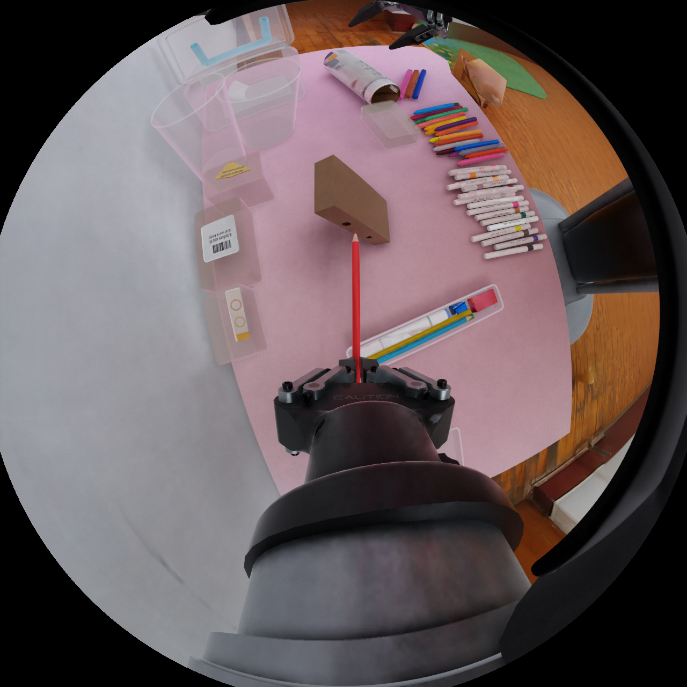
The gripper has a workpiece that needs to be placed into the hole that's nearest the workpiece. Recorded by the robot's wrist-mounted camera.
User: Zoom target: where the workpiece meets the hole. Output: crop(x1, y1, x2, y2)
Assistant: crop(300, 180, 400, 280)
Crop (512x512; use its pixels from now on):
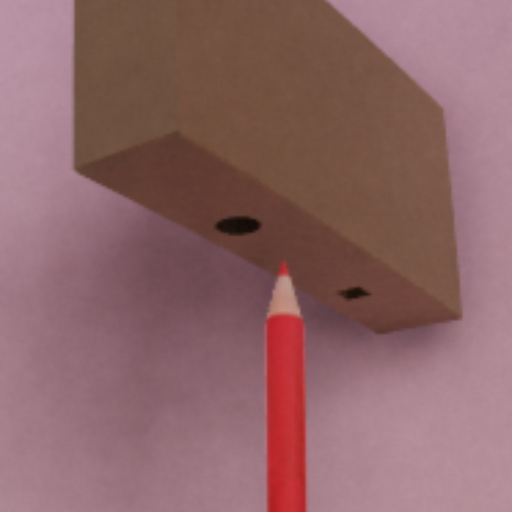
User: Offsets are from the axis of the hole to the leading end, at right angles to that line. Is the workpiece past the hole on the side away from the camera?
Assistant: No
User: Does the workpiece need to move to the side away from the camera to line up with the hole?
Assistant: Yes
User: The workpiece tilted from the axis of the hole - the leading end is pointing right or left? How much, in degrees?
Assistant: right, 2 degrees
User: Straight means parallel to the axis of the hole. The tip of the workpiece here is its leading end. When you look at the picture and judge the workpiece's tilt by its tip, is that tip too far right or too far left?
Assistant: The tip is too far right.
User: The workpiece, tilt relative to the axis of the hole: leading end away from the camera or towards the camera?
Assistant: away
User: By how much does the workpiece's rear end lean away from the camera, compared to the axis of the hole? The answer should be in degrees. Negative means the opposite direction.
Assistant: -5
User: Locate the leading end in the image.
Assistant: (283, 262)
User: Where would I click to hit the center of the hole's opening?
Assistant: (238, 225)
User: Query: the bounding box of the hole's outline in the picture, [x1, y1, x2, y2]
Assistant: [216, 216, 260, 234]
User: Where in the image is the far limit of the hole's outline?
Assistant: (239, 234)
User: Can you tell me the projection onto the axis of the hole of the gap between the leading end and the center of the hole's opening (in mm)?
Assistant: 10 mm
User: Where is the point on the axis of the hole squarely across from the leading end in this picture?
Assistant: (240, 269)
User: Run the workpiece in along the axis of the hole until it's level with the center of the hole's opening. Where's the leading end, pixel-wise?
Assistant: (281, 219)
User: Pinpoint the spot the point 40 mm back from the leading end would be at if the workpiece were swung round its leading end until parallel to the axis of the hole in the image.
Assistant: (292, 453)
